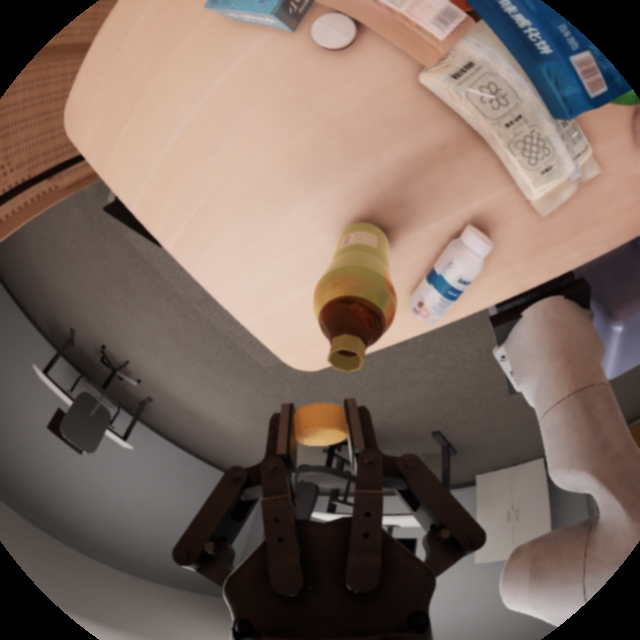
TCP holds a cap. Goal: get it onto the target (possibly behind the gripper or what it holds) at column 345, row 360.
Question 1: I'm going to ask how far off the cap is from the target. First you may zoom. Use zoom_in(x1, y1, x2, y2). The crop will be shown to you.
zoom_in(270, 320, 400, 450)
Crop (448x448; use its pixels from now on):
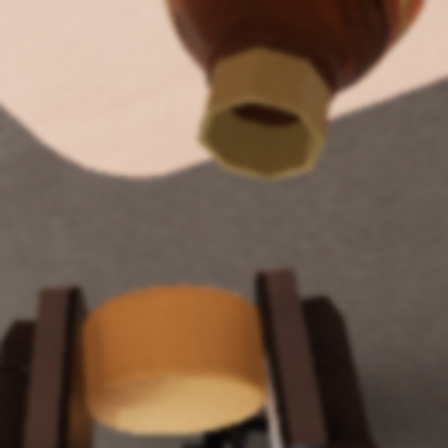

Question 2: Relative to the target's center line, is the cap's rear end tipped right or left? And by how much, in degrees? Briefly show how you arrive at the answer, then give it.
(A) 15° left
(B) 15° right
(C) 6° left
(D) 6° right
Leading end at (171, 322)
10 mm back along its center line: (175, 375)
If it were straight, that would be at (159, 373)
The difference has a component of 15.6 px right
At about 5.93 px/mm, that's 15.6 / 5.93 = 2.6 mm
Its rear end leans asin(2.6 / 10) = 15° that way, so its leading end points left
So: B

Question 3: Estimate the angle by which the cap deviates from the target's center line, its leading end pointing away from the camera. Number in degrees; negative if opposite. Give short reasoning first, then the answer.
If it were straight, the cap would be seen about 63° from end-on
It's seen about 65° from end-on
Its rear end leans 65 - 63 = 2° away from the camera, so its leading end points toward the camera
So: -2

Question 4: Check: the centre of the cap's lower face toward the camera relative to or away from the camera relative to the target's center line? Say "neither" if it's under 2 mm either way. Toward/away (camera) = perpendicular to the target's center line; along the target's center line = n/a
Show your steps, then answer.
Leading end at (171, 322), target at (260, 140)
Gap along the axis ≈ 40.1 mm
Pushed straight on, it lands at (211, 148)
Its miss has a component of 16.8 px away from the camera
Scale that way ≈ 3.14 px/mm
Offset = 16.8 / 3.14 = 5.4 mm
So: Away

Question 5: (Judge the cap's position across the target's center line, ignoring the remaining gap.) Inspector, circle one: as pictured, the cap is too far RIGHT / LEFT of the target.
Left

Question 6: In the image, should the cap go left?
No

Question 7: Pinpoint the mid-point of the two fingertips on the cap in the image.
(173, 339)

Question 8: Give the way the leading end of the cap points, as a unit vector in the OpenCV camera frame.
[-0.06, -0.70, 0.71]

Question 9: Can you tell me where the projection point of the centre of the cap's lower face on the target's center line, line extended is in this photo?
(226, 319)
